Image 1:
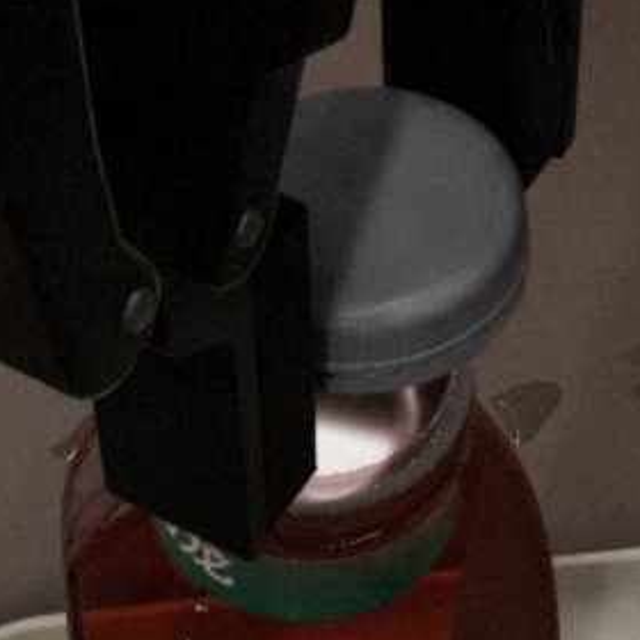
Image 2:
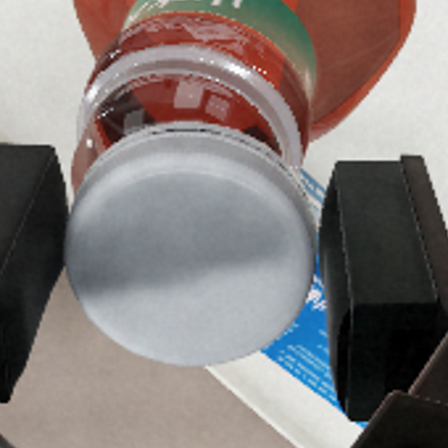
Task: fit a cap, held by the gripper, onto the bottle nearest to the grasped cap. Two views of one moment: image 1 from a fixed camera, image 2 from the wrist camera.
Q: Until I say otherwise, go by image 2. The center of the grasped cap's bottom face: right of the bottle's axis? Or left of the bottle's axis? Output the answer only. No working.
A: right
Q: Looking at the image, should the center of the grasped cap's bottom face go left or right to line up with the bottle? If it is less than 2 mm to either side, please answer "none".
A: left
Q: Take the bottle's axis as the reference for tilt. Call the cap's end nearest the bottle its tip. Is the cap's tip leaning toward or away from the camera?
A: It's leaning away from the camera.
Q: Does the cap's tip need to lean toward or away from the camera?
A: It needs to lean toward the camera.
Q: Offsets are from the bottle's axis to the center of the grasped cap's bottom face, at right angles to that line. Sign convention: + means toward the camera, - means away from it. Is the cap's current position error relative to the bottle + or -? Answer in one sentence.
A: The error is -.
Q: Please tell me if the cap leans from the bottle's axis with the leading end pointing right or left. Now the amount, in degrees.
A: left, 3 degrees
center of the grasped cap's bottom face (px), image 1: (360, 264)
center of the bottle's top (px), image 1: (313, 307)
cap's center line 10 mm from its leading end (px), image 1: (357, 208)
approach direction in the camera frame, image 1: [0.03, 0.44, 0.90]
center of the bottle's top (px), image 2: (172, 192)
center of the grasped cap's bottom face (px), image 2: (193, 234)
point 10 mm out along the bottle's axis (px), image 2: (159, 226)
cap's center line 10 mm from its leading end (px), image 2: (188, 263)
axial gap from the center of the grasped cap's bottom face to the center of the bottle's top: 7 mm
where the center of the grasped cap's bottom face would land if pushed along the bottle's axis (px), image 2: (200, 211)
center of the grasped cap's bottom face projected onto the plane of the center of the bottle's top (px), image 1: (358, 292)
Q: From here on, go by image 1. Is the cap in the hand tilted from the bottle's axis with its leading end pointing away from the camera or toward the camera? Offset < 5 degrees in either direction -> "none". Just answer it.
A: toward
